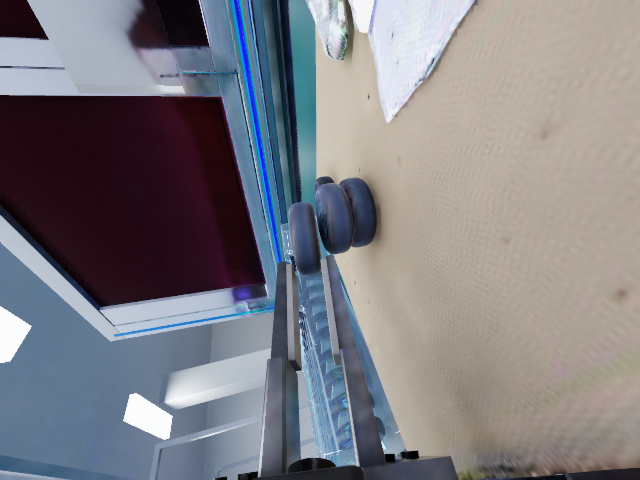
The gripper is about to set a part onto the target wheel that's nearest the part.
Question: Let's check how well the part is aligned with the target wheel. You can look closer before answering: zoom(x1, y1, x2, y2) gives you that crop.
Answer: zoom(220, 150, 390, 320)
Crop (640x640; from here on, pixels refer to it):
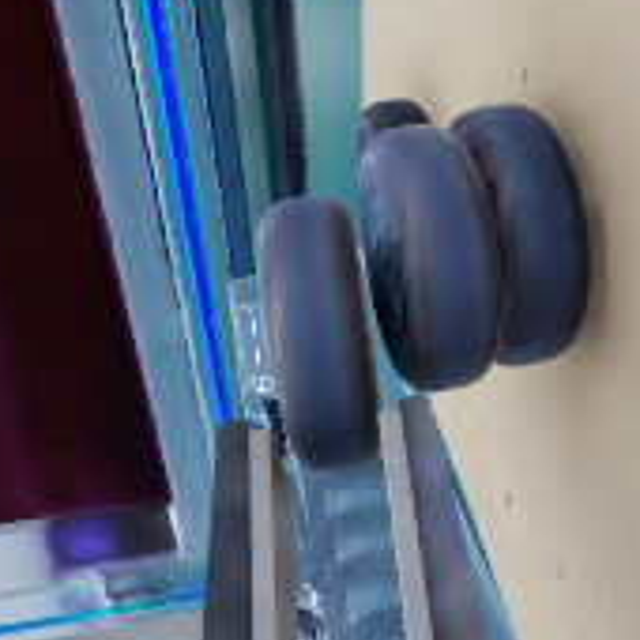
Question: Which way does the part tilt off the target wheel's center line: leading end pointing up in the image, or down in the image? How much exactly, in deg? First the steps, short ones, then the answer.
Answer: Leading end at [369, 327]
10 mm back along its center line: [307, 336]
If it were straight, that would be at [307, 338]
The difference has a component of 1.5 px up in the image
At about 6.29 px/mm, that's 1.5 / 6.29 = 0.2 mm
Its back end leans asin(0.2 / 10) = 1° that way, so its leading end points down in the image
So: 1 degree down
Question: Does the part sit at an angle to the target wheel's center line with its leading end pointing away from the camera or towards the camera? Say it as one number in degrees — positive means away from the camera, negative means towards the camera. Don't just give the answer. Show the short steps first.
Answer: If it were straight, the part would be seen about 80° from end-on
It's seen about 91° from end-on
Its back end leans 91 - 80 = 11° away from the camera, so its leading end points towards the camera
So: -11
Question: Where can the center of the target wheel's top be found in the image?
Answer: [381, 266]
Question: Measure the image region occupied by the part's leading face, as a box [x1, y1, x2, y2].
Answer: [350, 200, 387, 453]
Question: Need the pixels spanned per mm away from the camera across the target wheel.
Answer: 1.2
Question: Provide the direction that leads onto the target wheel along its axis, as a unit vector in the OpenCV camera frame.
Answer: [0.97, -0.17, 0.17]
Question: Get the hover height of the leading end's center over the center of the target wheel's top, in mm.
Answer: 4.4
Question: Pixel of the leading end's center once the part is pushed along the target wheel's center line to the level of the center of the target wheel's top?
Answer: [395, 322]
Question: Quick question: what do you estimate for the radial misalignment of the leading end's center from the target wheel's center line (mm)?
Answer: 10.1
